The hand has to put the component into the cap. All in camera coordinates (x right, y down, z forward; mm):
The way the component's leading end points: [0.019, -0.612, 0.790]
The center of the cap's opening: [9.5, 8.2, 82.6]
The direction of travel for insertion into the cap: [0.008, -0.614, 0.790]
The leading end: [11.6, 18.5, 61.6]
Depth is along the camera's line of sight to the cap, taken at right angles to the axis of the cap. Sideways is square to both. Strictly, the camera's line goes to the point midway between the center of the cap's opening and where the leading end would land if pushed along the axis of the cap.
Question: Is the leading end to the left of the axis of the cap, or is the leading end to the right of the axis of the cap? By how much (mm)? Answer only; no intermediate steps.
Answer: right, 3 mm

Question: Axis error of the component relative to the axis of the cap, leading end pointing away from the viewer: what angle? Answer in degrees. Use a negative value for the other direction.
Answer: +0.2

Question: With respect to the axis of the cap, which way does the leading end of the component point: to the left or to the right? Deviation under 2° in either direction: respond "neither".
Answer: neither

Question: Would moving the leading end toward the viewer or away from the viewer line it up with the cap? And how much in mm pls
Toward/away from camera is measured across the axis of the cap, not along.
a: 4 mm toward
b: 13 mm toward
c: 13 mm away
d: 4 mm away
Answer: d
